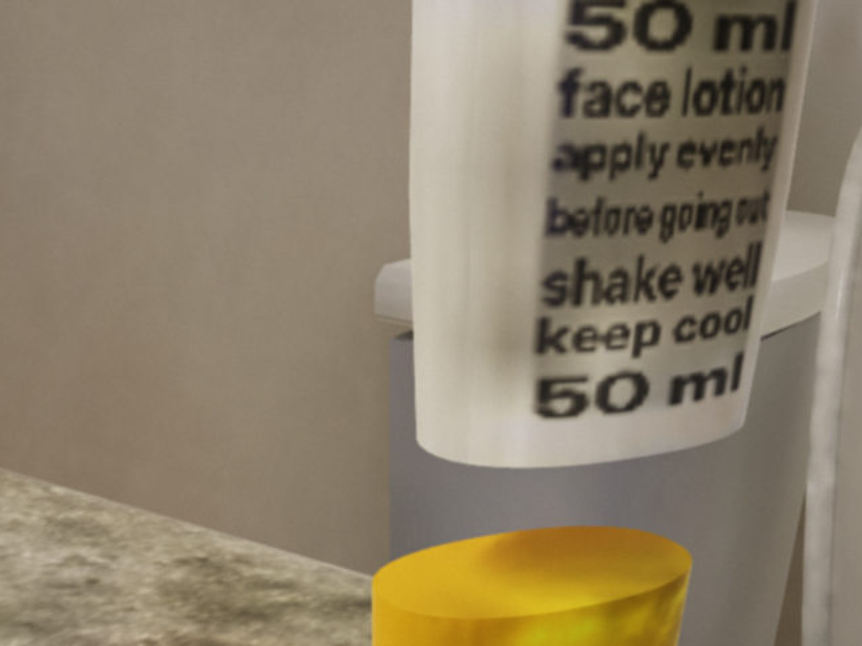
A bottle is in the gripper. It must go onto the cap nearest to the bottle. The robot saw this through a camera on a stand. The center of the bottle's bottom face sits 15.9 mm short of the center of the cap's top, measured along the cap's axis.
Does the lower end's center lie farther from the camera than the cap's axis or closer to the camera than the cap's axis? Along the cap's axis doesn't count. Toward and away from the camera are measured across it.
Farther
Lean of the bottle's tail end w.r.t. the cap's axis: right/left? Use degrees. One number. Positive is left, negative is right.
1
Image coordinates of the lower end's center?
[585, 427]
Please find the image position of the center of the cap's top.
[536, 568]
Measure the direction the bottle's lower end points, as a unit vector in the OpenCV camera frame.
[-0.02, 0.93, 0.36]
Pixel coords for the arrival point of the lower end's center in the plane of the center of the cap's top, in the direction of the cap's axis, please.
[571, 564]
